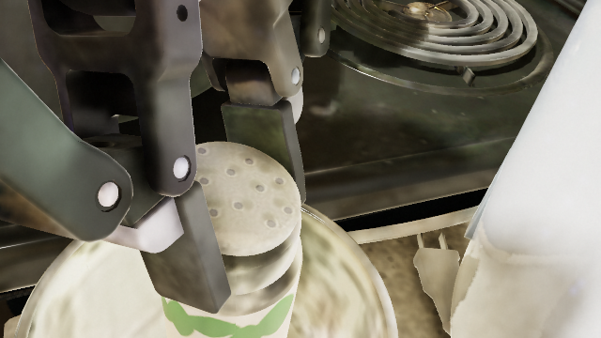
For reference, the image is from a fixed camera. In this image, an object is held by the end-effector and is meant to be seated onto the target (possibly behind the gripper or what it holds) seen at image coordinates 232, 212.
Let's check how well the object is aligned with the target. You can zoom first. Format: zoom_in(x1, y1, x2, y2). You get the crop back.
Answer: zoom_in(70, 58, 350, 338)
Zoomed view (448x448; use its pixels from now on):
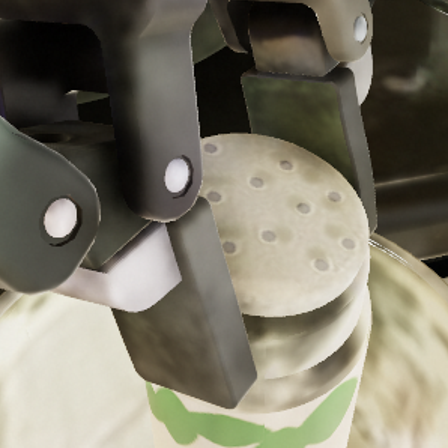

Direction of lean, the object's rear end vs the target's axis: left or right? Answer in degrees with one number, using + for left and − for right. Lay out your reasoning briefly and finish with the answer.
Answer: Bottom at [257, 226]
10 mm back along its center line: [271, 189]
If it were straight, that would be at [258, 186]
The difference has a component of 12.6 px right
At about 5.97 px/mm, that's 12.6 / 5.97 = 2.1 mm
Its rear end leans asin(2.1 / 10) = 12° that way, so its bottom points left
Final answer: -12

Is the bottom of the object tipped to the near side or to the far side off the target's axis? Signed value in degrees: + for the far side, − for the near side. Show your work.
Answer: Bottom at [257, 226]
10 mm back along its center line: [271, 189]
If it were straight, that would be at [258, 186]
The difference has a component of 1.0 px to the near side
At about 4.16 px/mm, that's 1.0 / 4.16 = 0.2 mm
Its rear end leans asin(0.2 / 10) = 1° that way, so its bottom points to the far side
Final answer: 1

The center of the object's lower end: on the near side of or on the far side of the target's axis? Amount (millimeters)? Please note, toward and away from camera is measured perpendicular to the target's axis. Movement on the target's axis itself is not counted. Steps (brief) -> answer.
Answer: Bottom at [257, 226], target at [259, 246]
Gap along the axis ≈ 4.9 mm
Pushed straight on, it lands at [257, 244]
Its miss has a component of 1.4 px to the far side
Scale that way ≈ 4.16 px/mm
Offset = 1.4 / 4.16 = 0.3 mm
Final answer: 0.3 mm to the far side

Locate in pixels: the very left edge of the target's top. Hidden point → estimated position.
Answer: [143, 245]

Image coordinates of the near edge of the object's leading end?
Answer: [255, 319]

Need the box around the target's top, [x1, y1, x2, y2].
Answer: [144, 169, 369, 340]

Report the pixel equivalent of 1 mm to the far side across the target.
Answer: 4.2

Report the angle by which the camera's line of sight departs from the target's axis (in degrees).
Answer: 41

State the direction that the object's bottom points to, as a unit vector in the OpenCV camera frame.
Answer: [-0.32, 0.68, 0.66]

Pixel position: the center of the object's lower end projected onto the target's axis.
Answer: [259, 228]

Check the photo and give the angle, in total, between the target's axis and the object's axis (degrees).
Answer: 12
